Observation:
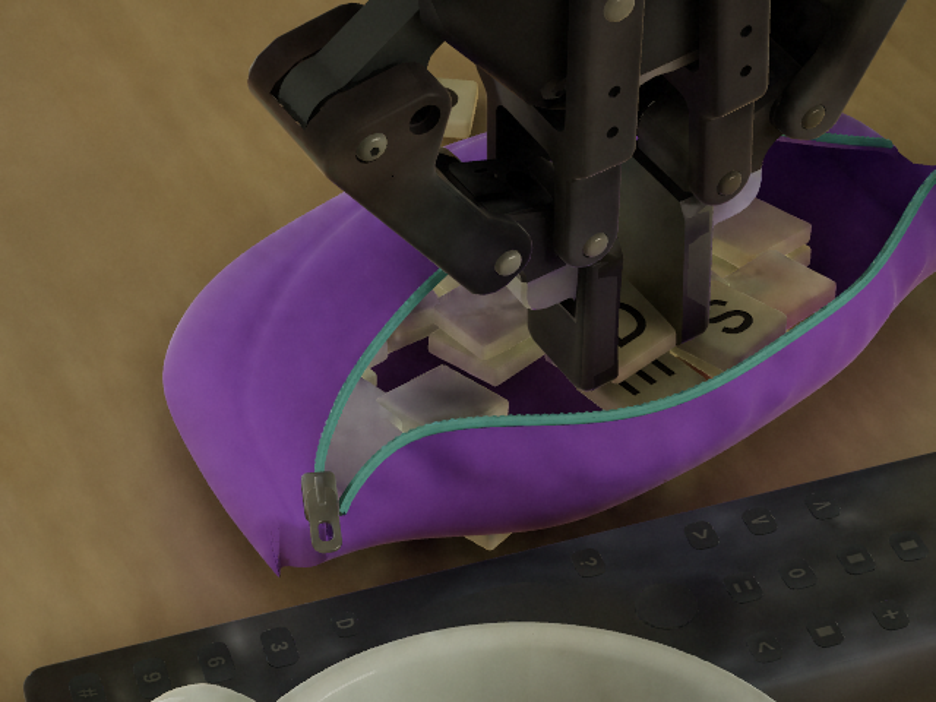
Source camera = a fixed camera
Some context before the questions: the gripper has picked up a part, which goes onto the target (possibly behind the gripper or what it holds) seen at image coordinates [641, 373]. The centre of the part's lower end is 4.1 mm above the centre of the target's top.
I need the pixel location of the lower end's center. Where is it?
[619, 337]
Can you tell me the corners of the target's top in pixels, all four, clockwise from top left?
[572, 368], [644, 331], [710, 379], [637, 417]
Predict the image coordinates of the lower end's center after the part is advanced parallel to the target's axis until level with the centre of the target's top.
[617, 353]
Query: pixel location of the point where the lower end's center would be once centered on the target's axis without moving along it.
[642, 357]
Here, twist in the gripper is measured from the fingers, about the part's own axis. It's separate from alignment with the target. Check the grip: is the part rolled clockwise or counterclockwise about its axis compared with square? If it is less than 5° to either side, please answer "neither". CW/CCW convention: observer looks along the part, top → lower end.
Counterclockwise
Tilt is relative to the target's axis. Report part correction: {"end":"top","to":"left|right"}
{"end":"top","to":"right"}
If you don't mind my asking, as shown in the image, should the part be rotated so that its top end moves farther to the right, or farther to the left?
Its top end should move 2.6° farther to the right.
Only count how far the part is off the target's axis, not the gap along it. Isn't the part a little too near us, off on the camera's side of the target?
No
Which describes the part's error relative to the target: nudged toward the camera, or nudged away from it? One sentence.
It's nudged away from the camera.
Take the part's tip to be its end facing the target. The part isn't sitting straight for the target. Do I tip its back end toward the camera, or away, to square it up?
Away
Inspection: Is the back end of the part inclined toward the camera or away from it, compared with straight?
The back end is inclined 8.8° toward the camera.
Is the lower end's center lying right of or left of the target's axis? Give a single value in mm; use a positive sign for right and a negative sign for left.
-5
